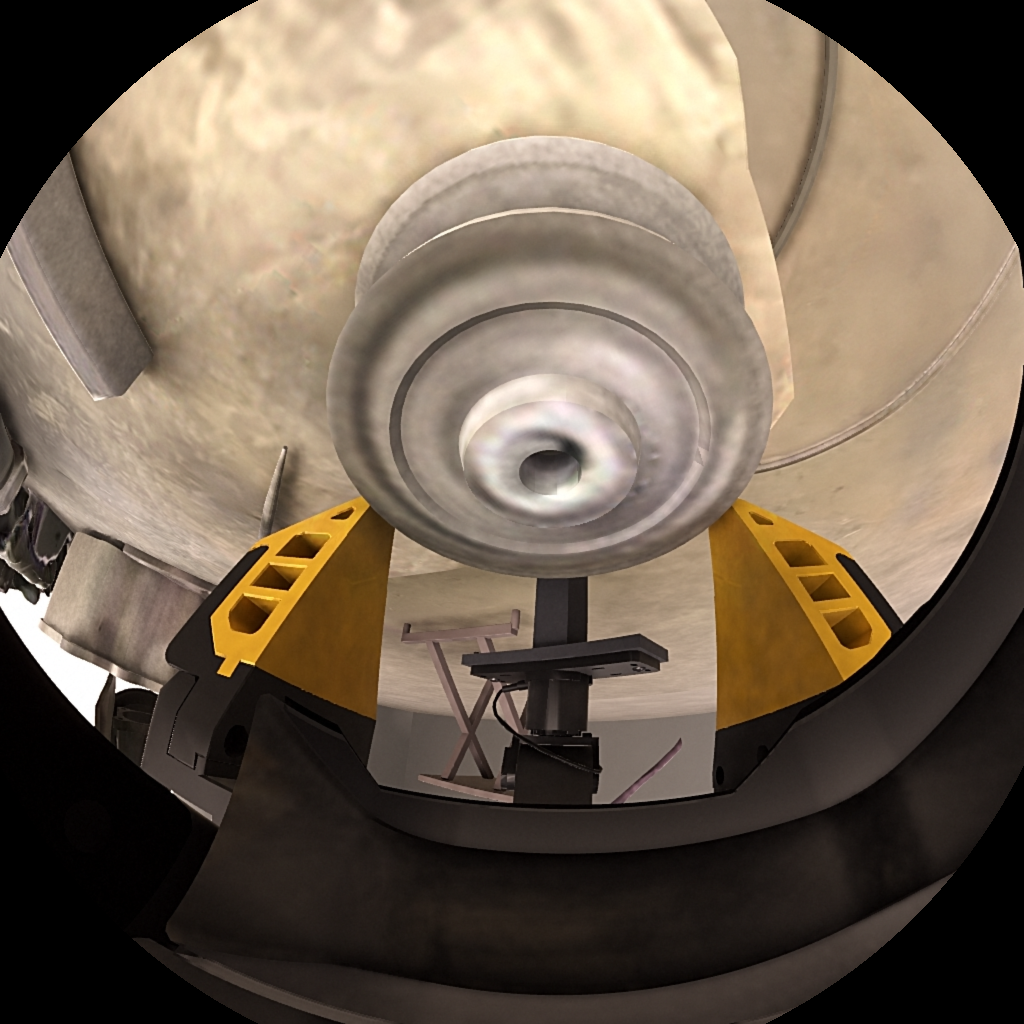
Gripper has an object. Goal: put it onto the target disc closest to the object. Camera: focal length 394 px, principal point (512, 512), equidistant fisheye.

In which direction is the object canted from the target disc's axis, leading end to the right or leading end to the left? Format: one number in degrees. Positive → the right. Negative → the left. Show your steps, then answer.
Leading end at (550, 434)
10 mm back along its center line: (550, 463)
If it were straight, that would be at (549, 468)
The difference has a component of 1.0 px to the right
At about 4.81 px/mm, that's 1.0 / 4.81 = 0.2 mm
Its tail end leans asin(0.2 / 10) = 1° that way, so its leading end points to the left
Answer: -1
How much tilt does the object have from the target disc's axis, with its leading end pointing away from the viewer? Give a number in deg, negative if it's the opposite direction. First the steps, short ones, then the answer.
If it were straight, the object would be seen about 46° from end-on
It's seen about 38° from end-on
Its tail end leans 46 - 38 = 8° toward the viewer, so its leading end points away from the viewer
Answer: 8
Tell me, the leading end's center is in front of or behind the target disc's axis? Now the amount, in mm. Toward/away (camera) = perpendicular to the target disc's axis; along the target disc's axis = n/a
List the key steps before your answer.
Leading end at (550, 434), target disc at (549, 347)
Gap along the axis ≈ 19.8 mm
Pushed straight on, it lands at (551, 380)
Its miss has a component of 32.4 px away from the viewer
Scale that way ≈ 3.18 px/mm
Offset = 32.4 / 3.18 = 10.2 mm
Answer: 10.2 mm behind
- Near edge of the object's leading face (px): (552, 207)
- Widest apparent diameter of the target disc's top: 374 px
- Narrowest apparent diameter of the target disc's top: 312 px
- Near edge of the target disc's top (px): (548, 151)
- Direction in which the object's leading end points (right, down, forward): [0.07, -0.76, 0.65]
